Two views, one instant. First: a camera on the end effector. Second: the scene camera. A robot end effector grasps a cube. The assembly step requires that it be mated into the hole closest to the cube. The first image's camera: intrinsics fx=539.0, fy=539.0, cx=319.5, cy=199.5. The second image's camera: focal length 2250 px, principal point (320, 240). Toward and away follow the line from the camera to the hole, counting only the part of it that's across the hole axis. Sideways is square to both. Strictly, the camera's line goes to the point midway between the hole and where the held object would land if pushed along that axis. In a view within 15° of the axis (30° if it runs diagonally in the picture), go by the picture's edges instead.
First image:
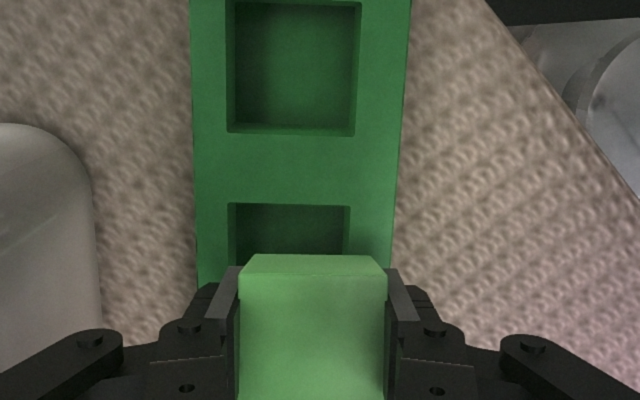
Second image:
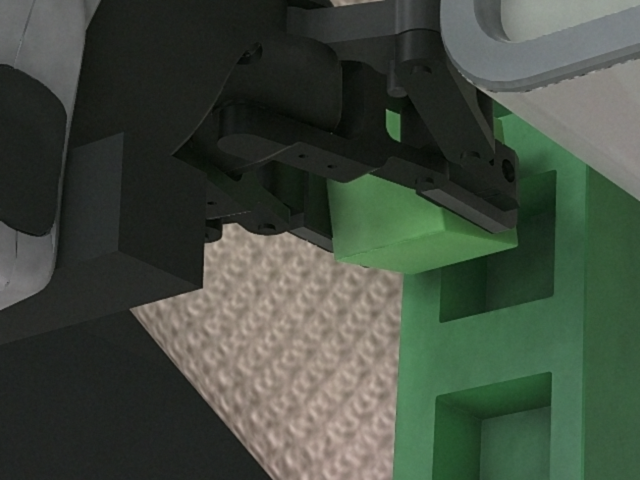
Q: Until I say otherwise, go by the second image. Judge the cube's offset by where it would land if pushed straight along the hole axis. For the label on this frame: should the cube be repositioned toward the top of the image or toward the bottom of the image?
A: Bottom
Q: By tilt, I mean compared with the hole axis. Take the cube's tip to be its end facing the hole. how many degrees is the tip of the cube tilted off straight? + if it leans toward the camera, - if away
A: -10.3°
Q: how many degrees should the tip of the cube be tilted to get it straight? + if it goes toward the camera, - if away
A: +10.3°
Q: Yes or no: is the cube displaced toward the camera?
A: No
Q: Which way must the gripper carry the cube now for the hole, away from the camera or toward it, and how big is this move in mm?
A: Toward the camera, 14.2 mm.
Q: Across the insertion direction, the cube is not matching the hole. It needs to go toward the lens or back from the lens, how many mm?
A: Toward the lens, 14.2 mm.
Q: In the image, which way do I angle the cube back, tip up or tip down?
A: Tip down
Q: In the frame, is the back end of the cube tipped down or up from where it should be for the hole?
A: down
